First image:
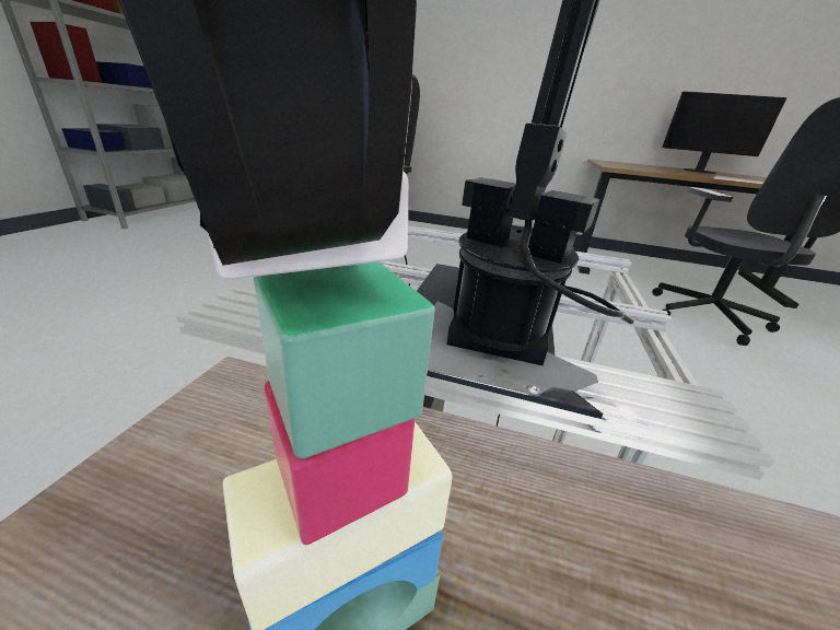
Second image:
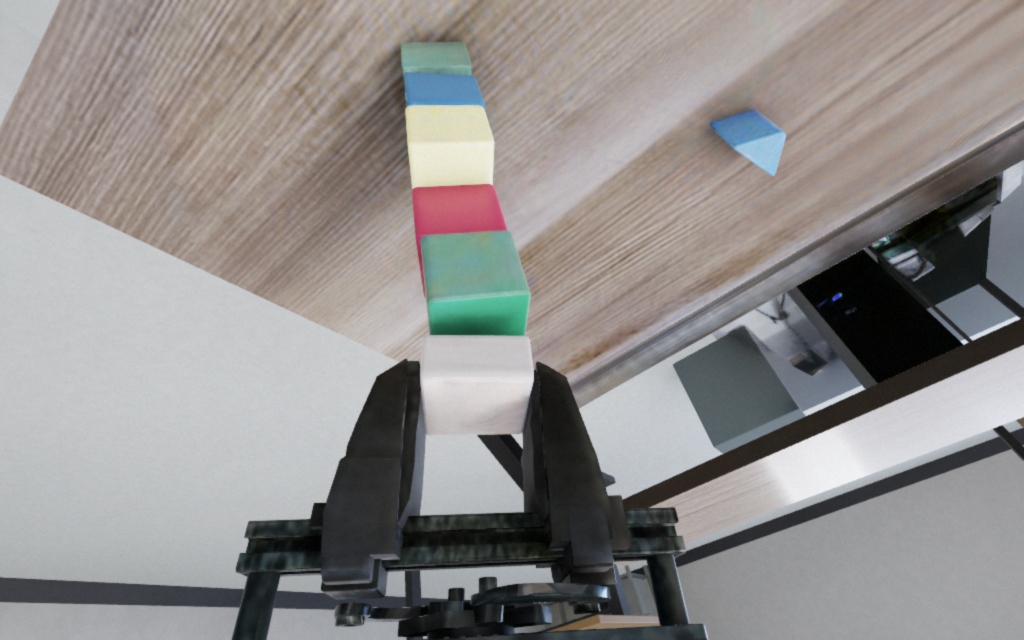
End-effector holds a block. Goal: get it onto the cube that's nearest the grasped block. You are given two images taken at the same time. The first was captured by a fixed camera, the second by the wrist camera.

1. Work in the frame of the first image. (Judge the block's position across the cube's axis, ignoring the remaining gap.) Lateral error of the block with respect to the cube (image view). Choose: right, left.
Left

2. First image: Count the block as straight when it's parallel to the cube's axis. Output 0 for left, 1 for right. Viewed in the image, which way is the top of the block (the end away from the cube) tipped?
0

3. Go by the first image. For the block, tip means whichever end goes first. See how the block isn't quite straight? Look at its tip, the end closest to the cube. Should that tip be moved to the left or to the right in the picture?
Left

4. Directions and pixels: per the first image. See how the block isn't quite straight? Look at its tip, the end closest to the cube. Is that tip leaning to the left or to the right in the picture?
Right

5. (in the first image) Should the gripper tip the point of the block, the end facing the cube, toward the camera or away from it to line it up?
Away from it

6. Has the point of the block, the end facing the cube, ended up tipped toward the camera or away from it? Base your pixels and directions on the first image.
Toward the camera

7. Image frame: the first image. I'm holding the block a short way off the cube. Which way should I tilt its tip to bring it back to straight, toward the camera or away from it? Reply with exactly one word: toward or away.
away
